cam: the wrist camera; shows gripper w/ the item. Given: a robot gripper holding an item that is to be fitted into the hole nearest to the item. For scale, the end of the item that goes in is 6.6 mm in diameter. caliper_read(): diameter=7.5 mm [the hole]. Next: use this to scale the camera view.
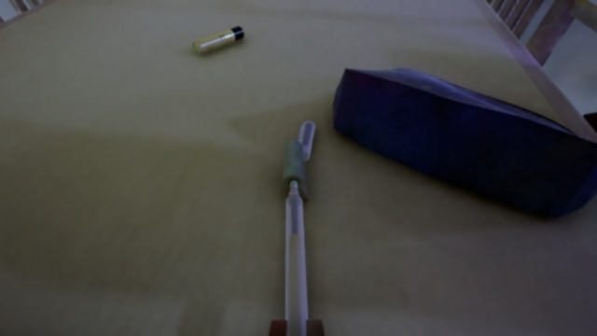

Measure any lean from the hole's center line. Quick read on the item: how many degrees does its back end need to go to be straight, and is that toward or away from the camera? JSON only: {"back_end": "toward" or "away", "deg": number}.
{"back_end": "away", "deg": 3}
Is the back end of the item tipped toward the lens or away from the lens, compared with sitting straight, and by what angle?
Toward the lens, 3°
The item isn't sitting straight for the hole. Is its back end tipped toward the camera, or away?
Toward
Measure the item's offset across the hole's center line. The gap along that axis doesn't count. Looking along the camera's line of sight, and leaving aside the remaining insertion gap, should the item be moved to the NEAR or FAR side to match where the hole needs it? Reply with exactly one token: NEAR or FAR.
FAR
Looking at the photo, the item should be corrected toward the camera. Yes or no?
No
